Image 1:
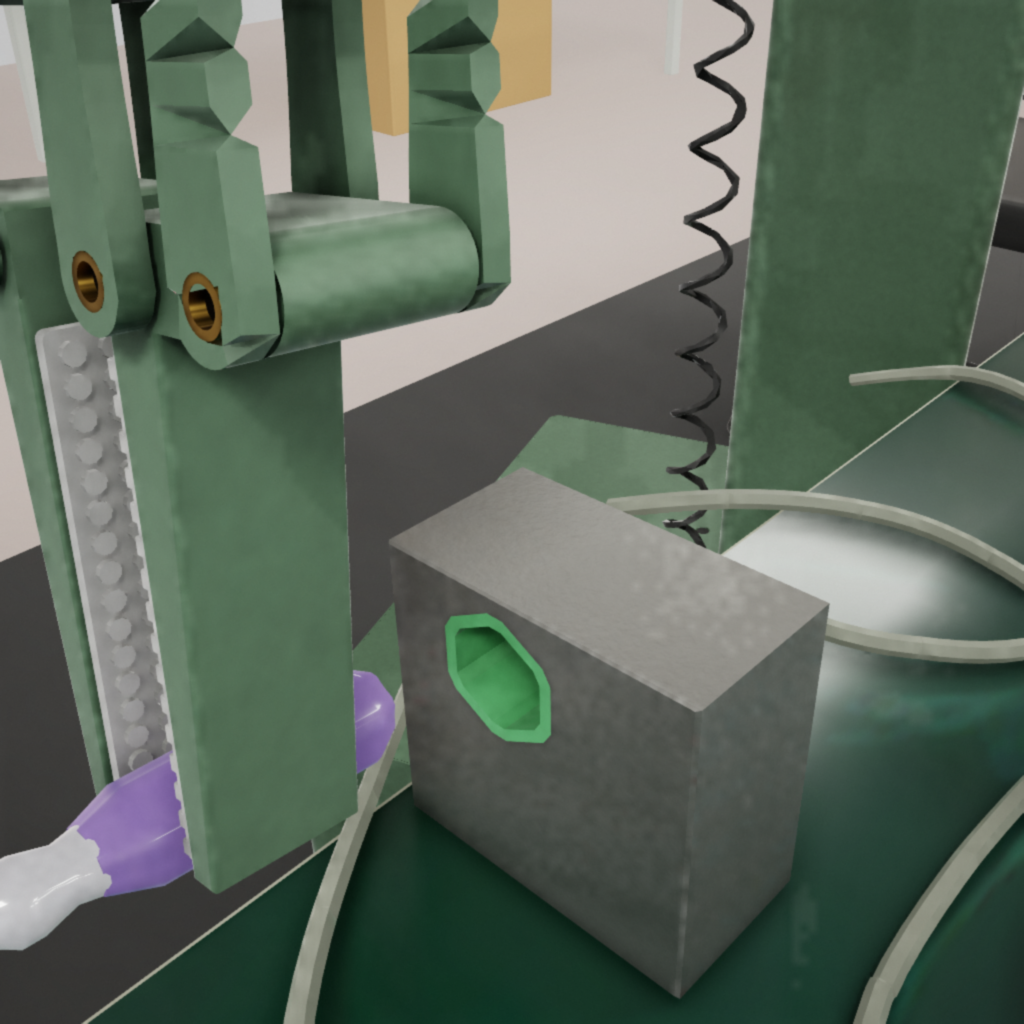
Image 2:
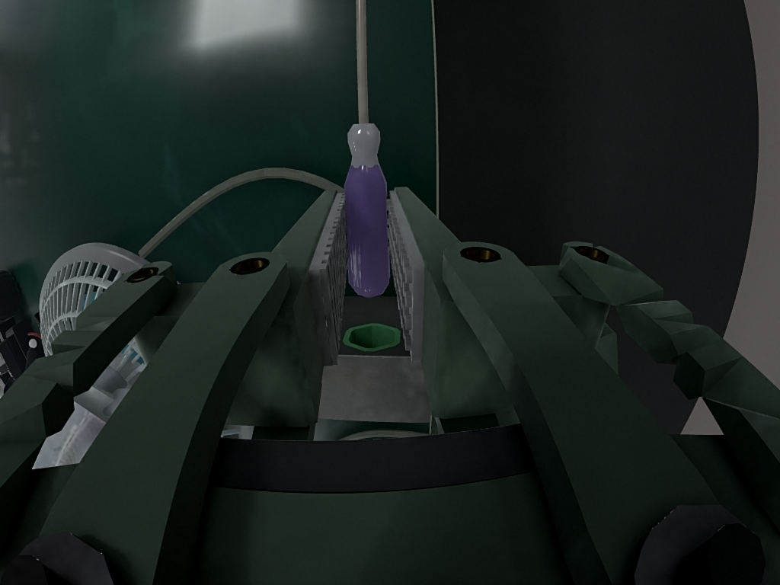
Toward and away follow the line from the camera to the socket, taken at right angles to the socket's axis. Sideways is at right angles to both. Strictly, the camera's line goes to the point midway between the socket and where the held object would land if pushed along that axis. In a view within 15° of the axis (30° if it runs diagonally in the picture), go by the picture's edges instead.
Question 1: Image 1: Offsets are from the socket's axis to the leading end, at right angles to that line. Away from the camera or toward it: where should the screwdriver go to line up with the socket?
Away from it

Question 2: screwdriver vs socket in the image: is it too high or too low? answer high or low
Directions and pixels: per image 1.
high

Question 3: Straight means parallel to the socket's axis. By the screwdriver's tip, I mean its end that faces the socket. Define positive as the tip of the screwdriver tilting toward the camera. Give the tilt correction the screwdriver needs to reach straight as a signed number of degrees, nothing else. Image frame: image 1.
3.7

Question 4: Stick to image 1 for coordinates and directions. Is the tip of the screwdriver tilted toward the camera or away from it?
away

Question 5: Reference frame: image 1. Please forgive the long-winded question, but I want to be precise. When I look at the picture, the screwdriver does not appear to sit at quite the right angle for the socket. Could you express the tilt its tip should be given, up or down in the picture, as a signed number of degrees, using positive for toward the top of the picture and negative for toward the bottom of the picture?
+3.3°

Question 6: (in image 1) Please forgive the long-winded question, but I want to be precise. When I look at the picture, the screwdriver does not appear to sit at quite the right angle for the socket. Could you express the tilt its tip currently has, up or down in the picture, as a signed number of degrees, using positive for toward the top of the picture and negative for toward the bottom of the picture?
-3.3°

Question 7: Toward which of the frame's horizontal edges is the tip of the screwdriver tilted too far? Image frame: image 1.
Toward the bottom edge
